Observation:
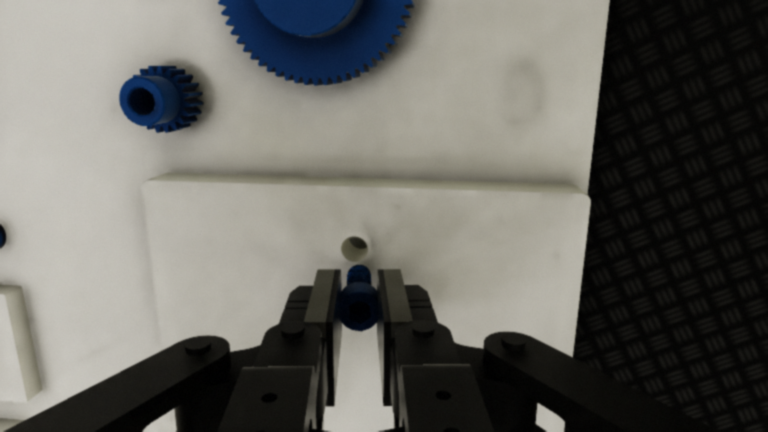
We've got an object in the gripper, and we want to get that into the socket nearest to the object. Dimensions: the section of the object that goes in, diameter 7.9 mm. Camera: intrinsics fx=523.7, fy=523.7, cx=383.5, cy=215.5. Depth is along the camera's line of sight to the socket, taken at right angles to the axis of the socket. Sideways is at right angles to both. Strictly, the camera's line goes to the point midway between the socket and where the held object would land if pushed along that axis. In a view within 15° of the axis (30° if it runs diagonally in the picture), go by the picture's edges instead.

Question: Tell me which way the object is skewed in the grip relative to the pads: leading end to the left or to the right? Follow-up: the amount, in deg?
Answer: Left, 1 deg

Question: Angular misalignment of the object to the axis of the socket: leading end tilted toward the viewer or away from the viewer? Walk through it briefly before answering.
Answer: Leading end at x=359, y=275
20 mm back along its center line: x=359, y=300
If it were straight, that would be at x=348, y=300
The difference has a component of 4.2 px toward the viewer
At about 3.01 px/mm, that's 4.2 / 3.01 = 1.4 mm
Its rear end leans asin(1.4 / 20) = 4° that way, so its leading end points away from the viewer
So: Away

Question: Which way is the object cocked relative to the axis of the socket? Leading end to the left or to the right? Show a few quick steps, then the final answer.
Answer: Leading end at x=359, y=275
20 mm back along its center line: x=359, y=300
If it were straight, that would be at x=348, y=300
The difference has a component of 10.2 px to the right
At about 3.33 px/mm, that's 10.2 / 3.33 = 3.1 mm
Its rear end leans asin(3.1 / 20) = 9° that way, so its leading end points to the left
So: Left

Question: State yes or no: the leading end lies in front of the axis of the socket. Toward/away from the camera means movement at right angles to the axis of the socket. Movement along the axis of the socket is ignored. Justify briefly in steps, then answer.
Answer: Leading end at x=359, y=275, socket at x=354, y=249
Gap along the axis ≈ 3.7 mm
Pushed straight in, it lands at x=360, y=270
Its miss has a component of 16.8 px away from the viewer
Scale that way ≈ 2.71 px/mm
Offset = 16.8 / 2.71 = 6.2 mm
So: No

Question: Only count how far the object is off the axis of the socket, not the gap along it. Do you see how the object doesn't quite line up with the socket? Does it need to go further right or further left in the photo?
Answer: It needs to go further left.

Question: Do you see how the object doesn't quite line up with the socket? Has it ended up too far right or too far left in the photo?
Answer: It's ended up too far right.

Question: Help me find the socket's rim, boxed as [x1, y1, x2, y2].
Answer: [341, 236, 367, 261]

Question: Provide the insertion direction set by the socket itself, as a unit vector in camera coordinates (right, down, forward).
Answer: [0.12, -0.27, 0.96]

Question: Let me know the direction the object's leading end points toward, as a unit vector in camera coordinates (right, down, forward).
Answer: [-0.05, -0.27, 0.96]
